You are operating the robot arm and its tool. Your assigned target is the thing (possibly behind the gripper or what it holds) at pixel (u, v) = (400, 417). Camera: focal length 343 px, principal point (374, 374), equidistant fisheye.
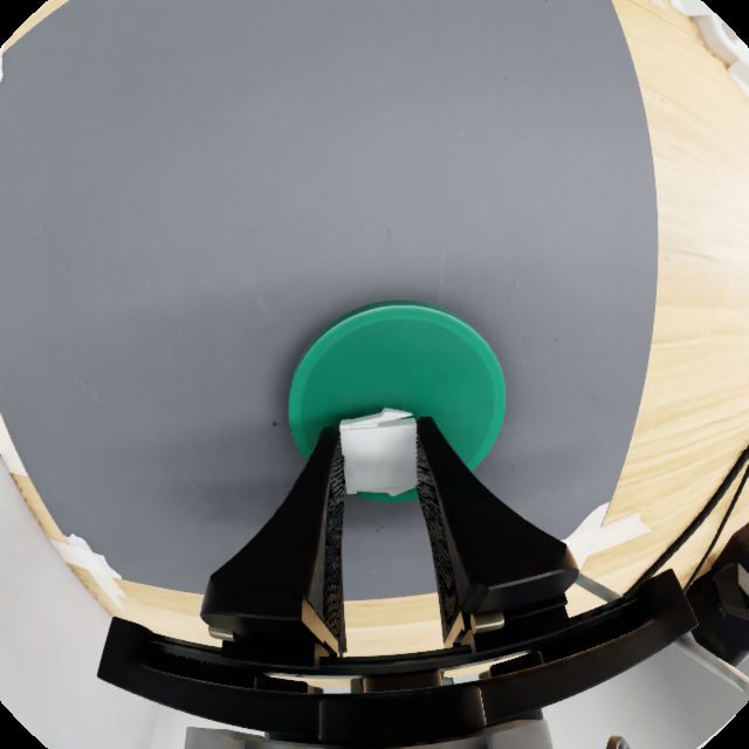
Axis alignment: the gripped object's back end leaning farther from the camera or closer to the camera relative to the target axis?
closer

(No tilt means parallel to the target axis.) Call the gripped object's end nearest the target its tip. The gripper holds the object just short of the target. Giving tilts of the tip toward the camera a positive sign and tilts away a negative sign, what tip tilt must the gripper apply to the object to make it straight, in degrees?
+14°

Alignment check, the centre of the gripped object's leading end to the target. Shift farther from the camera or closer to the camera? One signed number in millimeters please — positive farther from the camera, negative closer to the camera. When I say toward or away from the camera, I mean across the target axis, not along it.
-5.9

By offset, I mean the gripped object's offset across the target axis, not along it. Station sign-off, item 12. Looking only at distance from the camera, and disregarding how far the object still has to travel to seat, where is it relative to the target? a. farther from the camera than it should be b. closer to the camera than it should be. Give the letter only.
a

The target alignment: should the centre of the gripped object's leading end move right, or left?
right

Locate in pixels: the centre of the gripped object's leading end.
(380, 449)

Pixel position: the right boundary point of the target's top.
(506, 396)

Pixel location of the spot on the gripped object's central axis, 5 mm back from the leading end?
(380, 454)

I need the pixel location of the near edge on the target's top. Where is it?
(381, 305)

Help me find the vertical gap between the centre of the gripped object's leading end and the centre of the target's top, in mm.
10.9

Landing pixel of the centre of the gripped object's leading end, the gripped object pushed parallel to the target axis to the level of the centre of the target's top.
(378, 434)

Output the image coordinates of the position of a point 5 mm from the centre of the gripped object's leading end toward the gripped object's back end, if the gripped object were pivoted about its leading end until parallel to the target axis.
(381, 457)
